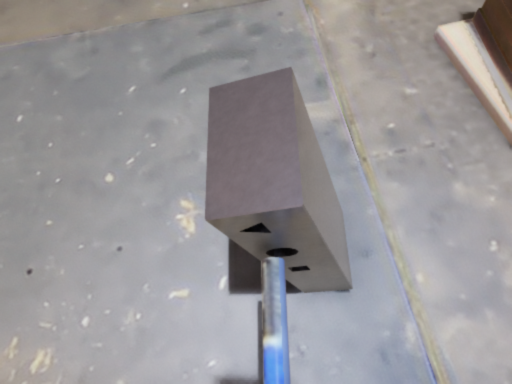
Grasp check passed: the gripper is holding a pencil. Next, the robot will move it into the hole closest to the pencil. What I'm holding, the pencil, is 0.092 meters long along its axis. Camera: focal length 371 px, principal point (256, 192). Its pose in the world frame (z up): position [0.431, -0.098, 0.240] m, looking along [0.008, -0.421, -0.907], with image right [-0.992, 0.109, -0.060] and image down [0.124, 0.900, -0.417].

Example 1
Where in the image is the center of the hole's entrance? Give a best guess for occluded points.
(282, 252)

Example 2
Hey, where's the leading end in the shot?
(272, 260)

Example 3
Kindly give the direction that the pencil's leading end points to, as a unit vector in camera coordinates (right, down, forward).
[-0.01, -0.87, 0.49]

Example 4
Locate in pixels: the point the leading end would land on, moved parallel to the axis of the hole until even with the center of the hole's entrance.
(272, 250)

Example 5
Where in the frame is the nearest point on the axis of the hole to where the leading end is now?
(282, 262)

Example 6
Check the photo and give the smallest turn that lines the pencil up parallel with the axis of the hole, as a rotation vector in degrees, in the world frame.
[-5, 0, 1]

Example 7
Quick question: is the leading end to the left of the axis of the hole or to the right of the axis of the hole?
Left

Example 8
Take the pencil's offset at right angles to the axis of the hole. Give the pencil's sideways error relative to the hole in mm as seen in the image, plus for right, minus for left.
-4 mm

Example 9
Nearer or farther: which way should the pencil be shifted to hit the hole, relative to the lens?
Farther

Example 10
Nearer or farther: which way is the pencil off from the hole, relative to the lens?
Nearer

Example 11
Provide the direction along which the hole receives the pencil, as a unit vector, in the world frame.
[-0.08, -1.00, 0.00]

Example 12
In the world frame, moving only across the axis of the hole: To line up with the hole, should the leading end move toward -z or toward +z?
-z

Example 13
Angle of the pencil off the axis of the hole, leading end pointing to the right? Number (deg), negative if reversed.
0

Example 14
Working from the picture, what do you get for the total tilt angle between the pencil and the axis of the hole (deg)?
5°
